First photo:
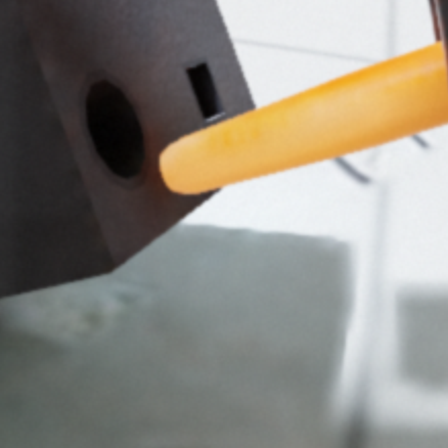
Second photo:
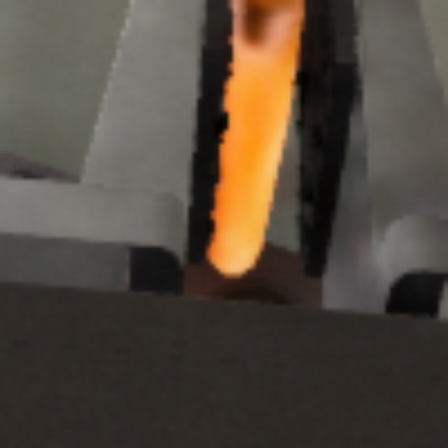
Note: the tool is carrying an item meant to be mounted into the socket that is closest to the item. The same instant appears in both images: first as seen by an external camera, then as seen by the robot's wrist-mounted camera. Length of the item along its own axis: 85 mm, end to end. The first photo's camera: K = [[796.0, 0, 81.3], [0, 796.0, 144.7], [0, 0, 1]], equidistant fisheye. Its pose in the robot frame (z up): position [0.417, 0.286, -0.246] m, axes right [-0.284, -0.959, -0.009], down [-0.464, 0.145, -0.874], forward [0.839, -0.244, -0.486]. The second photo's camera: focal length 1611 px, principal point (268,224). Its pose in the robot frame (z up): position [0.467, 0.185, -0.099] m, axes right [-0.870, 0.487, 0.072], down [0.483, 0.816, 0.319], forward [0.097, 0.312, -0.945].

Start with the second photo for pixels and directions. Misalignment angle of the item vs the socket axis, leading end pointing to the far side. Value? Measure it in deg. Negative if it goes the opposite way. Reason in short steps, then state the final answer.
Leading end at (231,260)
30 mm back along its center line: (254,88)
If it were straight, that would be at (272,95)
The difference has a component of 2.0 px to the far side
At about 5.85 px/mm, that's 2.0 / 5.85 = 0.3 mm
Its back end leans asin(0.3 / 30) = 1° that way, so its leading end points to the near side
Answer: -1

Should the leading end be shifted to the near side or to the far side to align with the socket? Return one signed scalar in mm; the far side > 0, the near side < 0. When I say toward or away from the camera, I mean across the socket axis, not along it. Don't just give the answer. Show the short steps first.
The second photo: leading end at (231,260), socket at (258,323)
The first photo: leading end at (169,171), socket at (116,129)
Let g be the gap along the axis, d the offset away from the second photo's camera, and s the offset to the right in the second photo
s ≈ -5.3 mm
In the second photo it looks 6.9 mm out along the axis: 0.63 g + 0.77 d + 0.02 s = 6.9
In the first photo it looks 4.3 mm out along the axis: 0.87 g + 0.06 d - 0.48 s = 4.3
Solving: g = 1.5 mm, d = 7.9 mm
Answer: -7.9

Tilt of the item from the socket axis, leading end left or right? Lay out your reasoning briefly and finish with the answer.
Leading end at (231,260)
30 mm back along its center line: (254,88)
If it were straight, that would be at (272,95)
The difference has a component of 19.5 px left
At about 8.6 px/mm, that's 19.5 / 8.6 = 2.3 mm
Its back end leans asin(2.3 / 30) = 4° that way, so its leading end points right
Answer: right

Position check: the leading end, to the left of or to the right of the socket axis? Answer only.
left
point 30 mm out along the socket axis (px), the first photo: (360,42)
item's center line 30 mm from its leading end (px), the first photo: (406,94)
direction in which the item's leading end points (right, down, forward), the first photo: [-0.84, 0.29, 0.46]
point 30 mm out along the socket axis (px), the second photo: (303,161)
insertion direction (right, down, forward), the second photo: [-0.18, 0.66, 0.73]
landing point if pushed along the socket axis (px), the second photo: (229,267)
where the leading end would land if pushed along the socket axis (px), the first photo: (159,174)
